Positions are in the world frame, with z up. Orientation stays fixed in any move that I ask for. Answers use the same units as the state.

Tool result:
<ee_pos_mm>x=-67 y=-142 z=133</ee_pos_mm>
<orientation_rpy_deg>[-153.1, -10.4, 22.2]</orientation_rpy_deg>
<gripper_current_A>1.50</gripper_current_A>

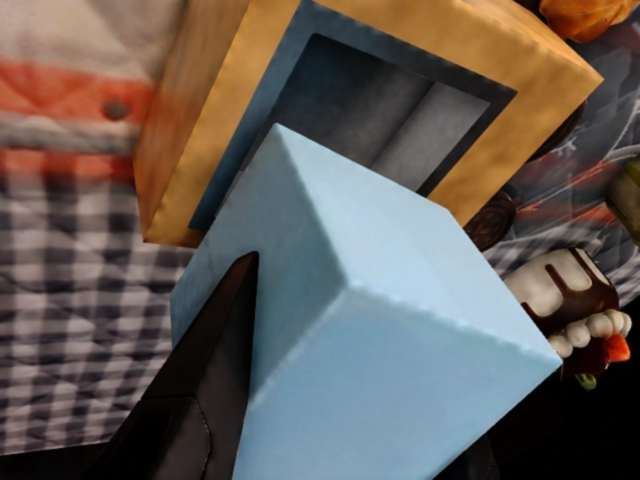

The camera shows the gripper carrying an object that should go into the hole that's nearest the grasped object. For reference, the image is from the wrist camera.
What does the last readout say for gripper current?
1.50 A

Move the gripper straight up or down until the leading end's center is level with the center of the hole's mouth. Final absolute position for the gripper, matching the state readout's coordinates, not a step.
x=-67 y=-142 z=118
